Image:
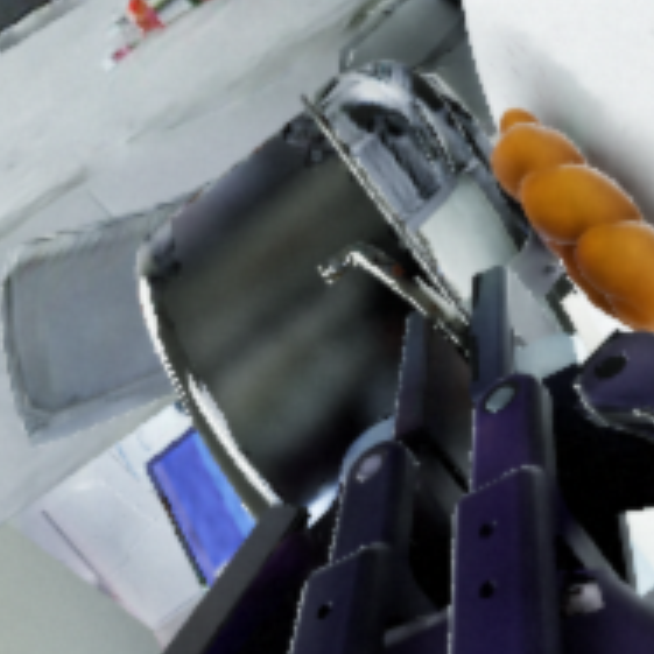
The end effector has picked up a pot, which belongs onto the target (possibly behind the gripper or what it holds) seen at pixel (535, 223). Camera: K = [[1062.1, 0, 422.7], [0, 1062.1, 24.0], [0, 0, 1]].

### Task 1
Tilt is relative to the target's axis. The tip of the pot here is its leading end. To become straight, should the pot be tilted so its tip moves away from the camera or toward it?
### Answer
It should be tilted so its tip moves away from the camera.

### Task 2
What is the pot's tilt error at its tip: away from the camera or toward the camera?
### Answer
The tip is off by 3° toward the camera.

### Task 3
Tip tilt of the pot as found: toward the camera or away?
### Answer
As found, the tip is tilted 3° toward the camera.

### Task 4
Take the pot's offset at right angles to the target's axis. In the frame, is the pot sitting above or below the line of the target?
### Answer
Below
